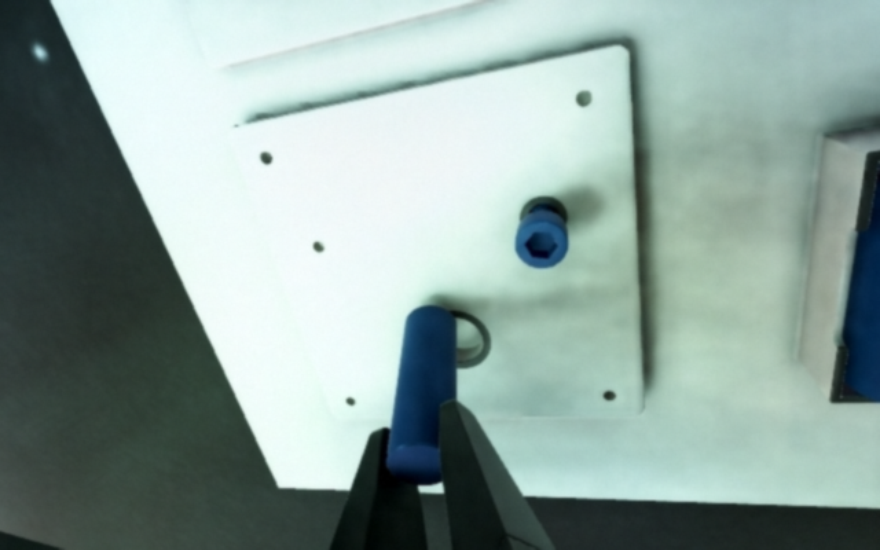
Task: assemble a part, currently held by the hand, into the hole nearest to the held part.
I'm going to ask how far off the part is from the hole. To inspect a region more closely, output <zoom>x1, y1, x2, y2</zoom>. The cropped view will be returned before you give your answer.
<zoom>230, 190, 560, 520</zoom>
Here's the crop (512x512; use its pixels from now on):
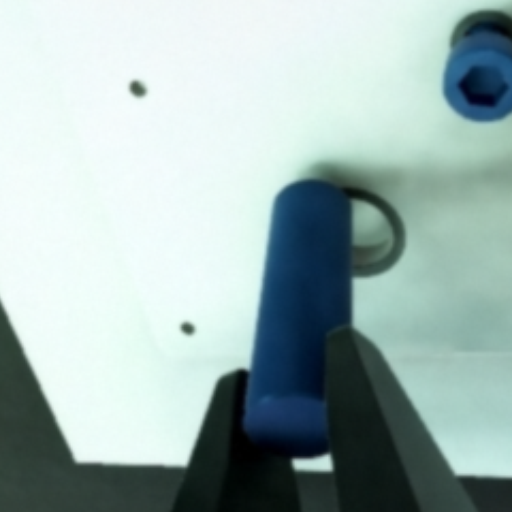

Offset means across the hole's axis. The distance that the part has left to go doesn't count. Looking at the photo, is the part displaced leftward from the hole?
Yes

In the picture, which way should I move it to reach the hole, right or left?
right

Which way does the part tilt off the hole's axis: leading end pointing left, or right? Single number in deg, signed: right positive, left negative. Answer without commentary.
-12.3

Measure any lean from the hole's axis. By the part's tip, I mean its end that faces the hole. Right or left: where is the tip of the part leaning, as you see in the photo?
left

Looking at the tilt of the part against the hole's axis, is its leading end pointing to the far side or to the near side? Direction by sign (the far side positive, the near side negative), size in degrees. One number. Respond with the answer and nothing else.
-4.5

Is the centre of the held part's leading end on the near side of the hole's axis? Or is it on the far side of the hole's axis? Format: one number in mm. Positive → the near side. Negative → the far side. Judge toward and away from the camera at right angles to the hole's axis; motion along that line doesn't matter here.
5.5

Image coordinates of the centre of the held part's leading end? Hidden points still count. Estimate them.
[312, 209]

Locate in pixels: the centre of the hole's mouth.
[352, 234]

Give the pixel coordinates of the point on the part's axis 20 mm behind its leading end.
[307, 282]

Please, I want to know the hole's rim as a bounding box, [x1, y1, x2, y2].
[312, 198, 393, 268]

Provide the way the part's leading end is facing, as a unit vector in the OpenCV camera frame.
[0.03, -0.57, 0.82]

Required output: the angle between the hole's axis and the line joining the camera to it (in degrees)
35.6

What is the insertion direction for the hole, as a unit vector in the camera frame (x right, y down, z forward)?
[0.21, -0.44, 0.87]

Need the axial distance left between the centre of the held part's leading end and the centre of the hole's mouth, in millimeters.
4.7

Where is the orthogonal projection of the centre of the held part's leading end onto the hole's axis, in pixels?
[348, 247]

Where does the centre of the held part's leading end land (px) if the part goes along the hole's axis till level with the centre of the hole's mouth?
[317, 197]

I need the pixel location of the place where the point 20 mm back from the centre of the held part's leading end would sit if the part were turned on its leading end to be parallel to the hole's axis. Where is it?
[286, 269]
